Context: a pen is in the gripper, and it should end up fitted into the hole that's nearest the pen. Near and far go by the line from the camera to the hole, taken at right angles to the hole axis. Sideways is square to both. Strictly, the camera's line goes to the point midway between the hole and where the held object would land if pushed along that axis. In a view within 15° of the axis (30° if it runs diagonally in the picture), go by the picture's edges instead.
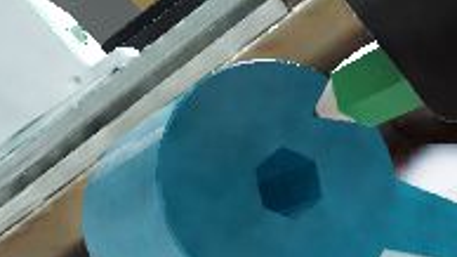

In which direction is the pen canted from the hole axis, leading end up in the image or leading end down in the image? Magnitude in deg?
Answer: 0°

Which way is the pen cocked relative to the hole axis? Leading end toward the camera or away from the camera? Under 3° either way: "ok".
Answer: ok

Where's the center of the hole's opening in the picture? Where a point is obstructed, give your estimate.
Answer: [289, 183]

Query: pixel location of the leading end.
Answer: [312, 114]

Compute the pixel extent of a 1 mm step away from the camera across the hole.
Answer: 7.6

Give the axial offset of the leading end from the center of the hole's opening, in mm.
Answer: 7 mm

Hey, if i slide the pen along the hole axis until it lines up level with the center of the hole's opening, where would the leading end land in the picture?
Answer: [285, 128]

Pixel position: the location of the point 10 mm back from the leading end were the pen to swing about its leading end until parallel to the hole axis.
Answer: [356, 92]
